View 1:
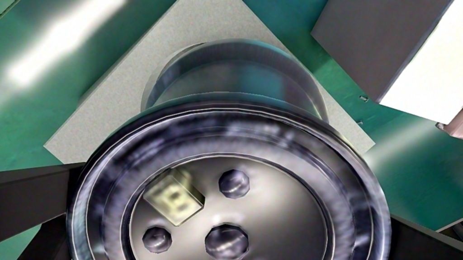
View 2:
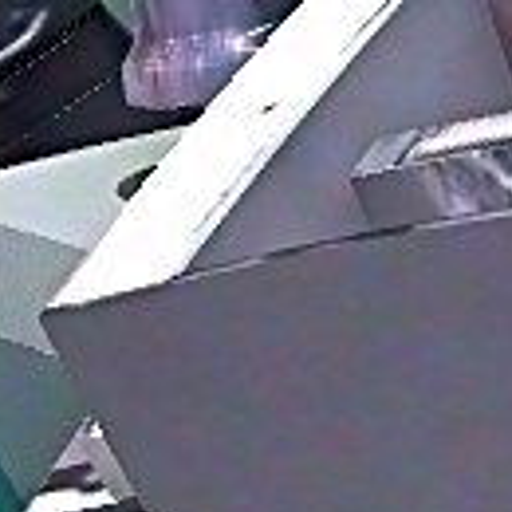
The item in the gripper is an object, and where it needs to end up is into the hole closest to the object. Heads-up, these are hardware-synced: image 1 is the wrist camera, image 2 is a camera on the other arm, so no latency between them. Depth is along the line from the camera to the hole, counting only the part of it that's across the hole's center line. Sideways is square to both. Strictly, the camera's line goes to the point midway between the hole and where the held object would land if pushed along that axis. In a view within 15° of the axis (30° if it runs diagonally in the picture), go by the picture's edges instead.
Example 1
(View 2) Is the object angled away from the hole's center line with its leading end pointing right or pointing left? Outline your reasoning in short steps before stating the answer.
Leading end at (256, 76)
20 mm back along its center line: (251, 6)
If it were straight, that would be at (264, 5)
The difference has a component of 12.3 px left
At about 3.74 px/mm, that's 12.3 / 3.74 = 3.3 mm
Its tail end leans asin(3.3 / 20) = 9° that way, so its leading end points right
=> Right
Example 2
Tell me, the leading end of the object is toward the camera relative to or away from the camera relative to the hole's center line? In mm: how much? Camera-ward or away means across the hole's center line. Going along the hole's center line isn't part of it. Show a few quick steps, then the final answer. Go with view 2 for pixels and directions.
View 2: leading end at (256, 76), hole at (242, 180)
View 1: leading end at (235, 126), hole at (212, 116)
Let g be the gap along the axis, d the offset away from view 2's camera, and s the offset to the right in view 2
s ≈ 1.5 mm
In view 2 it looks 29.1 mm out along the axis: 0.97 g + 0.25 d = 29.1
In view 1 it looks 10.2 mm across the axis (right is positive): -0.93 d - 0.38 s = 10.2
Solving: g = 33.0 mm, d = -11.6 mm
=> 11.6 mm toward
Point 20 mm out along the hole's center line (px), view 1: (209, 125)
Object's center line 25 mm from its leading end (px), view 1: (233, 154)
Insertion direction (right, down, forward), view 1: [0.01, -0.24, 0.97]
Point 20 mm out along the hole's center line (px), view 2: (248, 113)
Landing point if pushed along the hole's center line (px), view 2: (246, 190)
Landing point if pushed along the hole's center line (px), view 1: (235, 110)
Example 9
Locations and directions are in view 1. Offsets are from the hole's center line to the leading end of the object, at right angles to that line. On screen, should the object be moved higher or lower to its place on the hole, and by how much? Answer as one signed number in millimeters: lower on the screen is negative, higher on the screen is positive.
-2.7 mm
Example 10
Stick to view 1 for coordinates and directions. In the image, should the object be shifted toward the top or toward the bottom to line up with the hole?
Toward the bottom
